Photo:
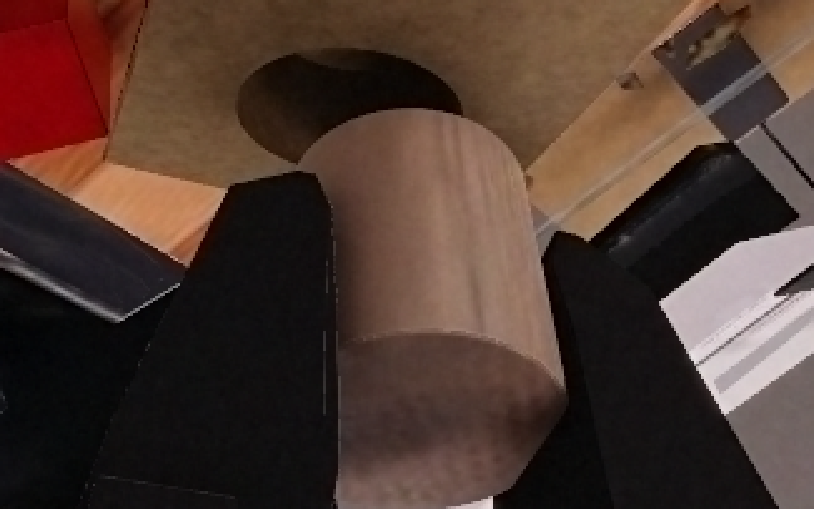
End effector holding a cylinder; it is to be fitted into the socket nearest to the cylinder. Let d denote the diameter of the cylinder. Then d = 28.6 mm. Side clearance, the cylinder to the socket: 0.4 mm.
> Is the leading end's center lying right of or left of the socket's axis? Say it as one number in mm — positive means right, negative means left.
7.8
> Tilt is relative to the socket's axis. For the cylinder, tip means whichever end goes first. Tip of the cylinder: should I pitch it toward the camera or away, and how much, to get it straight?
Toward, 16°
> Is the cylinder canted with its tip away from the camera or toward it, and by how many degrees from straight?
Tip away from the camera, 16°
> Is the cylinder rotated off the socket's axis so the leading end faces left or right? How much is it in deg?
Left, 3 degrees
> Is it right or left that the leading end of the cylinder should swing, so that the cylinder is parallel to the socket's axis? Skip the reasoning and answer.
Right
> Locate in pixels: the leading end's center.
(407, 197)
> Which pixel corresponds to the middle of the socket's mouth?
(349, 117)
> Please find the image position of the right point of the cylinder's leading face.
(524, 200)
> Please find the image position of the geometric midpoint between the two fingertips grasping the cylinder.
(411, 271)
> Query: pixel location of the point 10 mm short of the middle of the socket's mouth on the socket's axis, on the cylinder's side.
(343, 186)
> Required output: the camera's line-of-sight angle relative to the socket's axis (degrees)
57 degrees
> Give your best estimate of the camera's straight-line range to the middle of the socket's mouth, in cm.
12.4 cm
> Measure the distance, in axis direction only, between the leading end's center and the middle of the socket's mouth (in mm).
11.3 mm
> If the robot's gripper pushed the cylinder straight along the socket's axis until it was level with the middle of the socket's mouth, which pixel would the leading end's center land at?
(410, 118)
